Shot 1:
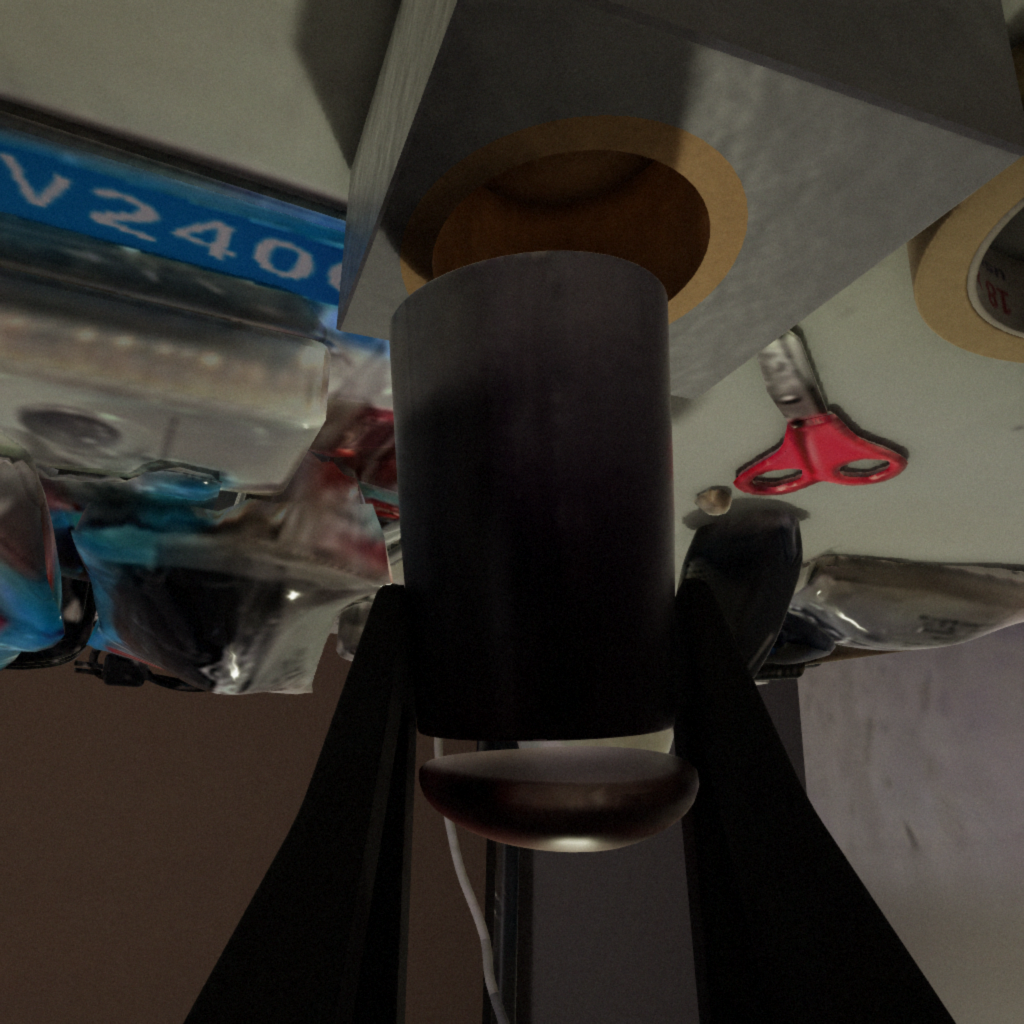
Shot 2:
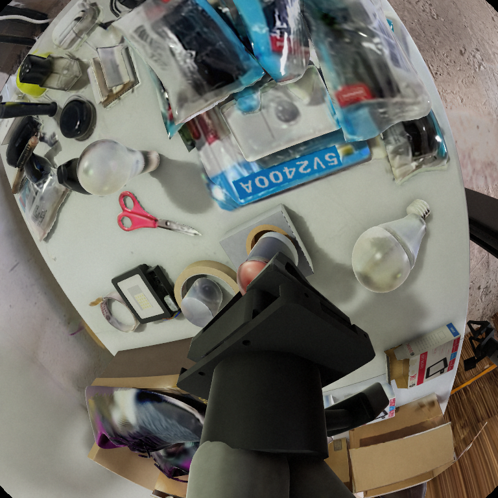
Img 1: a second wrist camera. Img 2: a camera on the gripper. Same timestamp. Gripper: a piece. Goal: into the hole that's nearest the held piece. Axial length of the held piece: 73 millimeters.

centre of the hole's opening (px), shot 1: [566, 262]
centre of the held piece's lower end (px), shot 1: [524, 325]
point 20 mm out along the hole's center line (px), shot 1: [566, 377]
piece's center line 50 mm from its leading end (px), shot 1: [539, 664]
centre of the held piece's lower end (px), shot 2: [277, 254]
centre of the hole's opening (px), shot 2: [271, 251]
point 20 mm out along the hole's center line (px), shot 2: [270, 260]
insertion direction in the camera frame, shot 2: [0.14, -0.40, 0.91]
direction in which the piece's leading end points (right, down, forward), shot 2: [0.29, -0.34, 0.90]
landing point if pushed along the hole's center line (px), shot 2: [277, 249]
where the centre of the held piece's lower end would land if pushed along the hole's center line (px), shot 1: [525, 250]

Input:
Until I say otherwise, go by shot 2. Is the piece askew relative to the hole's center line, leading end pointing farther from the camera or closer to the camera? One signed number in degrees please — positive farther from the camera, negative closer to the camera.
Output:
3

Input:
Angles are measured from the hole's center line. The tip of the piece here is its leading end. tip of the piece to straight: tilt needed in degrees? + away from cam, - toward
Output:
-3°

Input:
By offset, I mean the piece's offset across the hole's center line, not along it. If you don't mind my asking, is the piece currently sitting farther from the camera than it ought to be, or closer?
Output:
closer

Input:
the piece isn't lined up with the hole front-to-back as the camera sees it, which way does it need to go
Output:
back, away from the camera

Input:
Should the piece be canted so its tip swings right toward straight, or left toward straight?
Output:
Left

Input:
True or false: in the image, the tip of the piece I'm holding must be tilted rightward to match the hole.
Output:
False
